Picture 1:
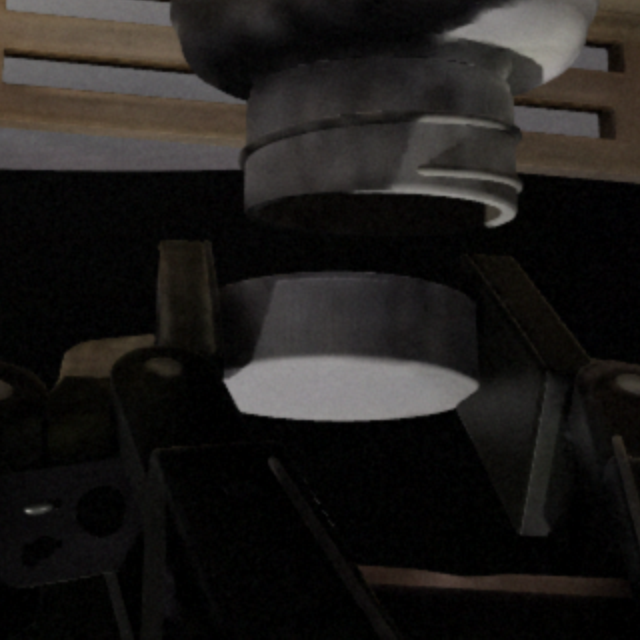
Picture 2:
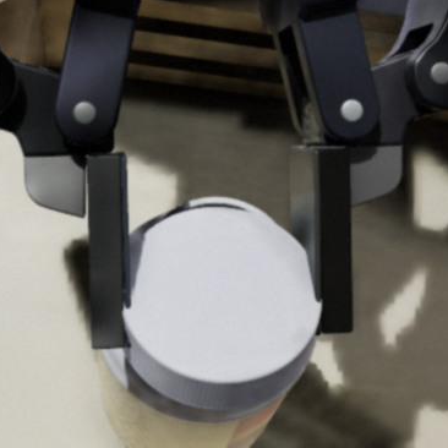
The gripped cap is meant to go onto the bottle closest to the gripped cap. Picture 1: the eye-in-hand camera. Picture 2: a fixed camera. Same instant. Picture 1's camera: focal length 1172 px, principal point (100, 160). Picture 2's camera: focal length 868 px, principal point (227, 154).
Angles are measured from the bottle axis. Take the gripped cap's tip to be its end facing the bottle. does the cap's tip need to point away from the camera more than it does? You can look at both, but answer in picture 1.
no

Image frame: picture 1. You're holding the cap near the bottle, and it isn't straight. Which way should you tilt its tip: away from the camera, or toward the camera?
toward

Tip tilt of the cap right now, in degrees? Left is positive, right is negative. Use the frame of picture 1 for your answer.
+2°

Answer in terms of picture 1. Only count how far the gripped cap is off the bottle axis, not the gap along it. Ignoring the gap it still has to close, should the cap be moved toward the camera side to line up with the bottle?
Yes

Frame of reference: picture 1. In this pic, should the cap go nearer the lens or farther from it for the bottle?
Nearer
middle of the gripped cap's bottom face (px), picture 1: (331, 314)
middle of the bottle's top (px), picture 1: (377, 216)
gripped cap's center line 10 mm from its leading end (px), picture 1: (333, 383)
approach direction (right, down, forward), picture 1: [0.05, -0.98, 0.22]
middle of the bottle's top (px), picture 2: (219, 265)
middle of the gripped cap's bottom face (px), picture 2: (216, 317)
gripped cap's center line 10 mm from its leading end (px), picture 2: (221, 290)
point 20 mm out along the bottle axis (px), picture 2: (229, 227)
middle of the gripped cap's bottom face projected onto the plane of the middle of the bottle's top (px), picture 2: (211, 335)
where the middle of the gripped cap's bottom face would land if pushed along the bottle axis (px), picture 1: (331, 234)

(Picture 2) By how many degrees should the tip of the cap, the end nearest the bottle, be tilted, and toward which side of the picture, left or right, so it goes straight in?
4° to the left
